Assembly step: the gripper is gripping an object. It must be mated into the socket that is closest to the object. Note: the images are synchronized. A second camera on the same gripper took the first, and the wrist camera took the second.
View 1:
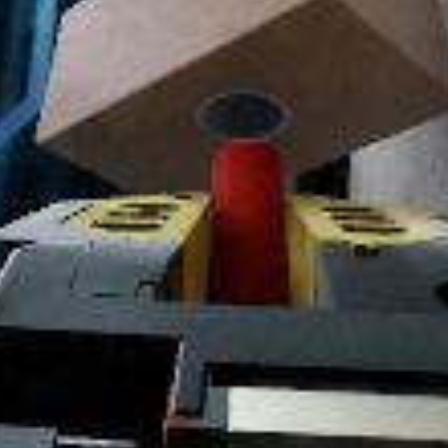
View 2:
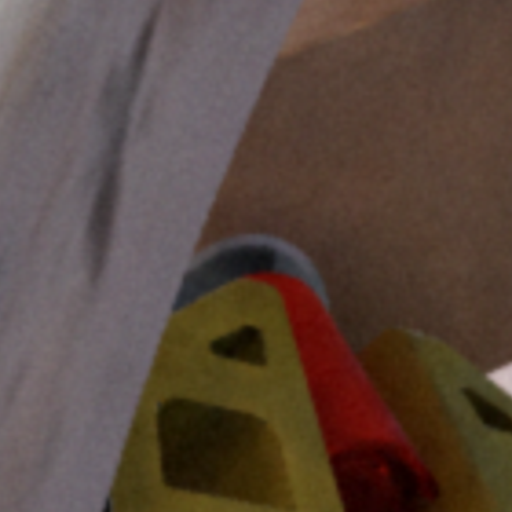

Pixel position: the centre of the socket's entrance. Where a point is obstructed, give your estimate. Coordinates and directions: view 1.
(242, 116)

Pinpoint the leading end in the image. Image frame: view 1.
(250, 162)

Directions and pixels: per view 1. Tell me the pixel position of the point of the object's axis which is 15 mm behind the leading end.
(249, 229)

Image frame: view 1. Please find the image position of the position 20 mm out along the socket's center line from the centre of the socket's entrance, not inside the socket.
(243, 204)

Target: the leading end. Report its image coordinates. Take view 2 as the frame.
(259, 333)

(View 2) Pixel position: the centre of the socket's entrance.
(244, 315)

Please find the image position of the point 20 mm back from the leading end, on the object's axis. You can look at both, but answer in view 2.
(310, 434)

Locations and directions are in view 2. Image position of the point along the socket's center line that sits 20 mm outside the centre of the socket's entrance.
(291, 389)

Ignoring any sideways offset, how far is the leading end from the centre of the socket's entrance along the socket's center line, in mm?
10.1 mm

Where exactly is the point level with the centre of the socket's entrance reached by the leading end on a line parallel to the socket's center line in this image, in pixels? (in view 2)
(238, 299)

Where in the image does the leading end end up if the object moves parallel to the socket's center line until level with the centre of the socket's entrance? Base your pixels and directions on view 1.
(249, 120)

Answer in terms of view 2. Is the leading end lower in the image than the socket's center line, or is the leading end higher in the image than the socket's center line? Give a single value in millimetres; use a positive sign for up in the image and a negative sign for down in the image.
2.1

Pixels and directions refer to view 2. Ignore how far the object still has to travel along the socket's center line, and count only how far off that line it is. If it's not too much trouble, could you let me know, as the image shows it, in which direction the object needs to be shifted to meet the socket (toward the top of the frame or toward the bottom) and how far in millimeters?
Toward the bottom of the frame, 2.1 mm

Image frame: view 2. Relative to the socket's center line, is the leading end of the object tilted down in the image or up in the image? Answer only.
Up

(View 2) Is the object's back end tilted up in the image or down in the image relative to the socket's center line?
Down
